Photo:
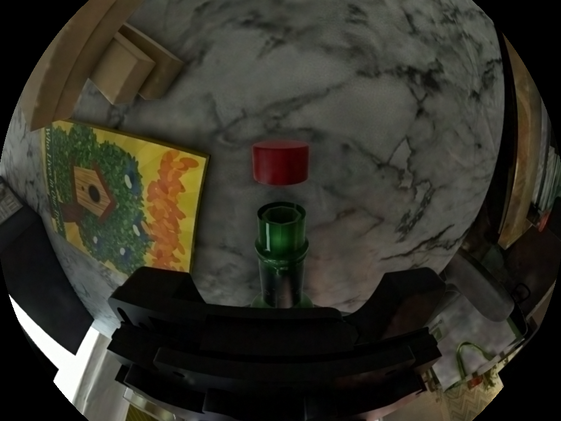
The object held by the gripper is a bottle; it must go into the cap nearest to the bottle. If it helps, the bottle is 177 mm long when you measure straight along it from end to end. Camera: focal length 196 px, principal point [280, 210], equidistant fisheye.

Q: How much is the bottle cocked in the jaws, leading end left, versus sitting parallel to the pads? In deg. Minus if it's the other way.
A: 1
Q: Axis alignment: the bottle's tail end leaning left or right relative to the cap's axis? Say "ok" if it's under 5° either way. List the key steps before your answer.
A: Leading end at [281, 212]
50 mm back along its center line: [282, 284]
If it were straight, that would be at [282, 283]
The difference has a component of 0.3 px left
At about 1.65 px/mm, that's 0.3 / 1.65 = 0.2 mm
Its tail end leans asin(0.2 / 50) = 0° that way
So: ok
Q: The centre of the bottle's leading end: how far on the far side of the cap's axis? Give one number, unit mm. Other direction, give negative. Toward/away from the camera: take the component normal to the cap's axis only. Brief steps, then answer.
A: Leading end at [281, 212], cap at [281, 175]
Gap along the axis ≈ 17.0 mm
Pushed straight in, it lands at [281, 176]
Its miss has a component of 1.2 px closer to the camera
Scale that way ≈ 0.76 px/mm
Offset = 1.2 / 0.76 = 1.6 mm
So: -1.6
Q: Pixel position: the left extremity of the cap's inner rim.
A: [254, 176]
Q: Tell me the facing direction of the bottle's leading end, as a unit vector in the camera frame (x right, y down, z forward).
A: [-0.01, -0.88, -0.47]
